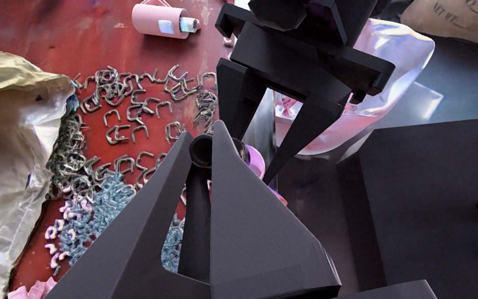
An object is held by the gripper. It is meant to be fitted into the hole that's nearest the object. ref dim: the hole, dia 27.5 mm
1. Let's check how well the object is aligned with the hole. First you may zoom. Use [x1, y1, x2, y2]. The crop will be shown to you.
[200, 100, 310, 210]
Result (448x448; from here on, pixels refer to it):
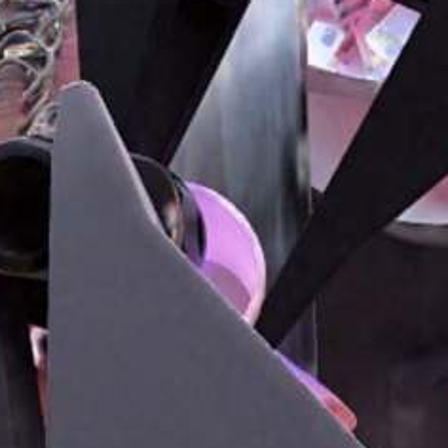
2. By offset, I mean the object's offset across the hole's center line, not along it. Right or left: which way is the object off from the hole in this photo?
It's off to the left.
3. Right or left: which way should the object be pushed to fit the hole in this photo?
It should be pushed to the right.
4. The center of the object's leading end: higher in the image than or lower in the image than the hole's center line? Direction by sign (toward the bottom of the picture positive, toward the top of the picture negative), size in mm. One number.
-4.3
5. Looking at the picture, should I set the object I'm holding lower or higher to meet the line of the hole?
lower
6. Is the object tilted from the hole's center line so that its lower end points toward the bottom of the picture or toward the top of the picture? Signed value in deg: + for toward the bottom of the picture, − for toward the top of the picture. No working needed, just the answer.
-8
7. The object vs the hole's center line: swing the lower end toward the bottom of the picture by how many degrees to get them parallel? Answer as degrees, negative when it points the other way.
8
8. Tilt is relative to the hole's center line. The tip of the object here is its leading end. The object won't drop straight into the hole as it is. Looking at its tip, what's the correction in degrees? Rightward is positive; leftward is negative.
-4°
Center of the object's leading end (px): x=122, y=242
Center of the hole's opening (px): x=168, y=273
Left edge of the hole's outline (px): x=83, y=274
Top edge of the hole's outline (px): x=168, y=189
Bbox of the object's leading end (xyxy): [40, 158, 207, 329]
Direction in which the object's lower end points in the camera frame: [0.17, 0.12, 0.98]
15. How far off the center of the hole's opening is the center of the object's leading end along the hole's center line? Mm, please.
Unclear when looking along the axis: roughly 0 to 14 mm. A side view would help.
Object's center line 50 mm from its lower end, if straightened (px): x=55, y=142
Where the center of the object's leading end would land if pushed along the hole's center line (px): x=126, y=248
